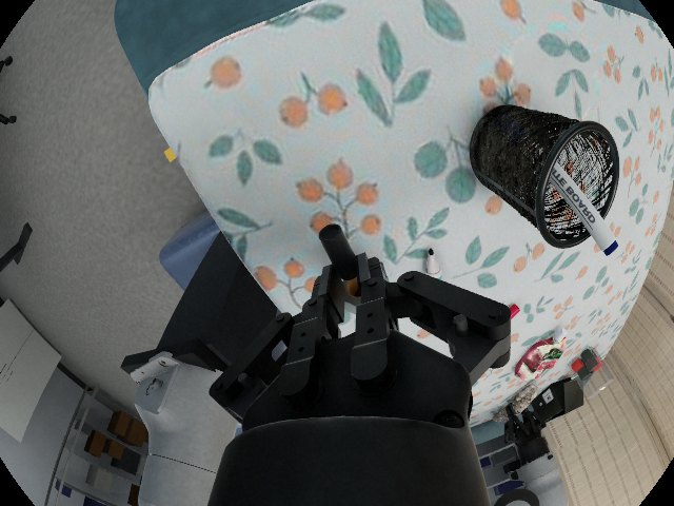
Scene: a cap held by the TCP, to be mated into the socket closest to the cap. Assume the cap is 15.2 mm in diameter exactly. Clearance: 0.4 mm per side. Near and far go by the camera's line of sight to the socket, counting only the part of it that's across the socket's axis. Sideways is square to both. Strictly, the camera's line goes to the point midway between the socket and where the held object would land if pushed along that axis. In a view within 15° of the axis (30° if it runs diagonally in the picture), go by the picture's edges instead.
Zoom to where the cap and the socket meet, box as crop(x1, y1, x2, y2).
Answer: crop(290, 220, 400, 330)
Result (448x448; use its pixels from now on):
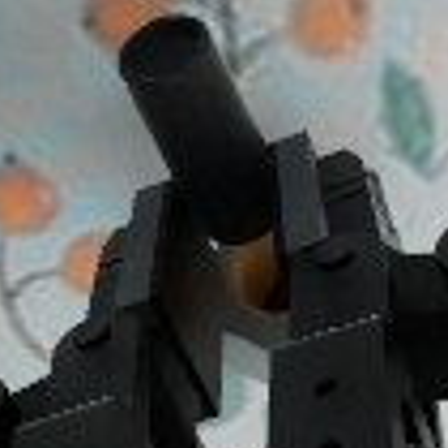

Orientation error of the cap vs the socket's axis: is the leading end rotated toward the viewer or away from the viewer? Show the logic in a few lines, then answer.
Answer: Leading end at x=242, y=207
30 mm back along its center line: x=180, y=83
If it were straight, that would be at x=193, y=118
The difference has a component of 40.1 px away from the viewer
At about 5.97 px/mm, that's 40.1 / 5.97 = 6.7 mm
Its rear end leans asin(6.7 / 30) = 13° that way, so its leading end points toward the viewer
=> toward

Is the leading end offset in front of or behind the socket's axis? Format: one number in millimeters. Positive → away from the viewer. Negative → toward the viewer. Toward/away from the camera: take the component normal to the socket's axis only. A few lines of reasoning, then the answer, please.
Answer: Leading end at x=242, y=207, socket at x=279, y=269
Gap along the axis ≈ 21.2 mm
Pushed straight in, it lands at x=270, y=255
Its miss has a component of 16.7 px away from the viewer
Scale that way ≈ 5.14 px/mm
Offset = 16.7 / 5.14 = 3.2 mm
=> 3.2
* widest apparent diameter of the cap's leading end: 94 px
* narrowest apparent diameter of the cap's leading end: 72 px
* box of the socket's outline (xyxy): [234, 227, 323, 312]
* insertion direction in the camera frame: [0.27, 0.46, 0.85]
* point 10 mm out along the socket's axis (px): x=267, y=248
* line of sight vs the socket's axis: 24°
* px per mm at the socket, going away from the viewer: 5.2
